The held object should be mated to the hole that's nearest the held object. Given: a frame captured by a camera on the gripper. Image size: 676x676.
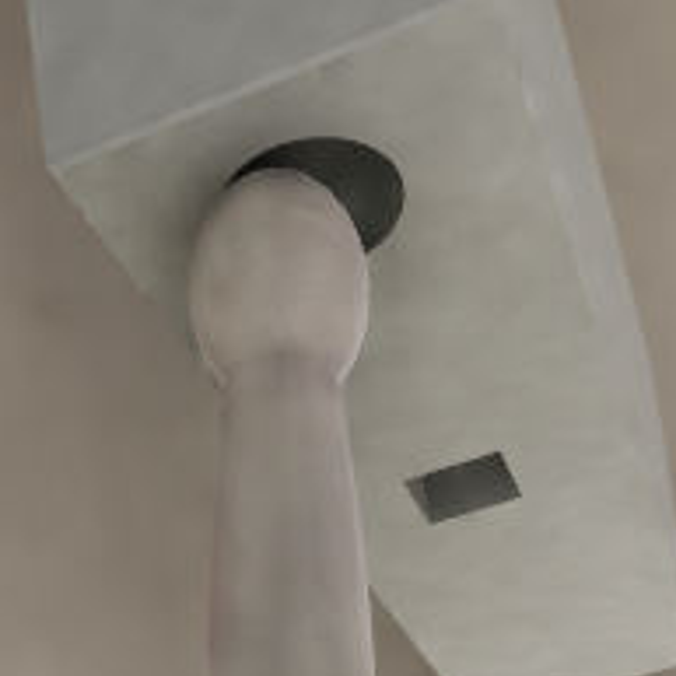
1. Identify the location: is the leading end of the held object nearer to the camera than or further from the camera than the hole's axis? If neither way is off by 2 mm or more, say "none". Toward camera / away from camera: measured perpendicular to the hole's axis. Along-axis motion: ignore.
nearer

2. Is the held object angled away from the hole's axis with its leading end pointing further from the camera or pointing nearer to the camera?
nearer

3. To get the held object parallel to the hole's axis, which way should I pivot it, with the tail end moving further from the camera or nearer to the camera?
nearer

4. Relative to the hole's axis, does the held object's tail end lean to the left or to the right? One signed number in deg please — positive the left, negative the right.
6

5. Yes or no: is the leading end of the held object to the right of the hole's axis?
no

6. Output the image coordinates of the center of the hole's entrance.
[309, 209]

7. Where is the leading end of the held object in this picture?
[276, 184]

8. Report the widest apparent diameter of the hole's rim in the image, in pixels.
192

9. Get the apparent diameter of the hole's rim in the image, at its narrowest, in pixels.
133

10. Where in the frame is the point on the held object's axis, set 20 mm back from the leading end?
[282, 416]

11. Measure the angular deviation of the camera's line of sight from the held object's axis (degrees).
54

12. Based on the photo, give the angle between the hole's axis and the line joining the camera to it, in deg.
53

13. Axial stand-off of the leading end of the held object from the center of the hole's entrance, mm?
1 mm

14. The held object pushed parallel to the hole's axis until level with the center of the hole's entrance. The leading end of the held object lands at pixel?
[275, 178]
